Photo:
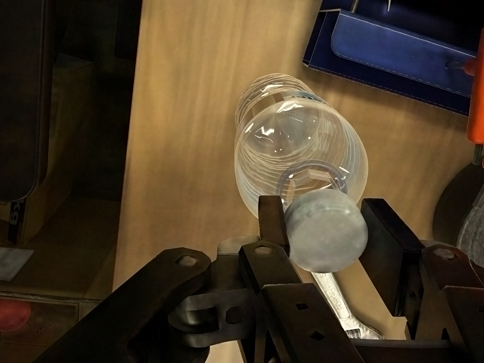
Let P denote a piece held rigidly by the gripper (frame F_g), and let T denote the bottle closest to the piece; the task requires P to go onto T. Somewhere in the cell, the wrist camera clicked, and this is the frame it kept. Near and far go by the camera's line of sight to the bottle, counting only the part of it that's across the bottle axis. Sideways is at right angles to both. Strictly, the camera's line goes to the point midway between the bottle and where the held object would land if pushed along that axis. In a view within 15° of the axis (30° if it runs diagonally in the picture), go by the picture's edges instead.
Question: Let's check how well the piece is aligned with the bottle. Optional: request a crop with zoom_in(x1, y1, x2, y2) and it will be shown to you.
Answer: zoom_in(190, 100, 380, 290)
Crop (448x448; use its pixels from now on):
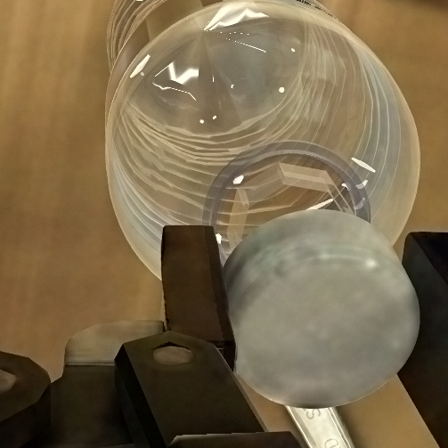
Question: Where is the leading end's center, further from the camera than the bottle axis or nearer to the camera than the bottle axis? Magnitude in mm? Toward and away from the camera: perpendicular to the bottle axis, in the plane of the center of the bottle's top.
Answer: 4.7 mm nearer
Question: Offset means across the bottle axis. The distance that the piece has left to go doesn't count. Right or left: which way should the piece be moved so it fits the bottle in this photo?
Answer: right
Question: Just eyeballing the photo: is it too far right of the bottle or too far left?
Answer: It's too far left.
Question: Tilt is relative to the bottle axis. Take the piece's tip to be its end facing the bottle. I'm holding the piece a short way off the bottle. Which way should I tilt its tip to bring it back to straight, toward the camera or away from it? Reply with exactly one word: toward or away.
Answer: away
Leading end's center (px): (308, 291)
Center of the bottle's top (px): (294, 237)
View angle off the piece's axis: 36 deg
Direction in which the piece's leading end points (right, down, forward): [-0.03, -0.49, 0.87]
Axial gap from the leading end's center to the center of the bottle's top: 31.8 mm
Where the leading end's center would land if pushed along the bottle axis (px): (280, 214)
